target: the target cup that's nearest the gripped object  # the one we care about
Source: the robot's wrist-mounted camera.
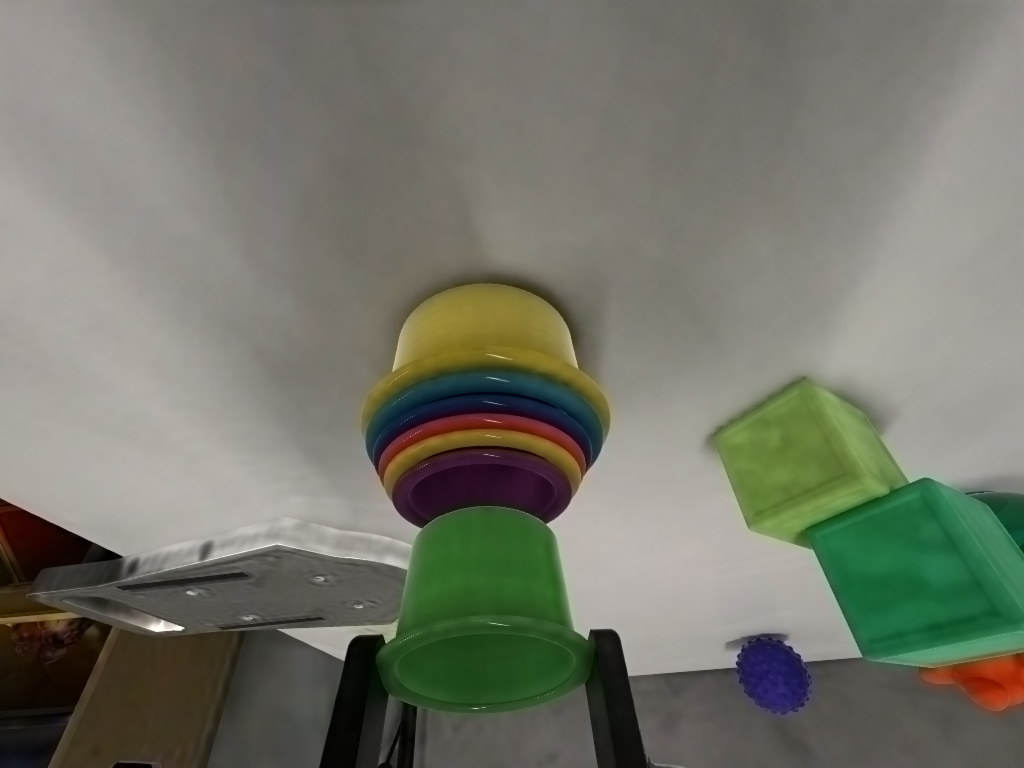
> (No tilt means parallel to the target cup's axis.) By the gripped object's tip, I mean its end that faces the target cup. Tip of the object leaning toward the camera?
No
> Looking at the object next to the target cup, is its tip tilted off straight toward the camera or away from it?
Its tip is tilted off away from the camera.
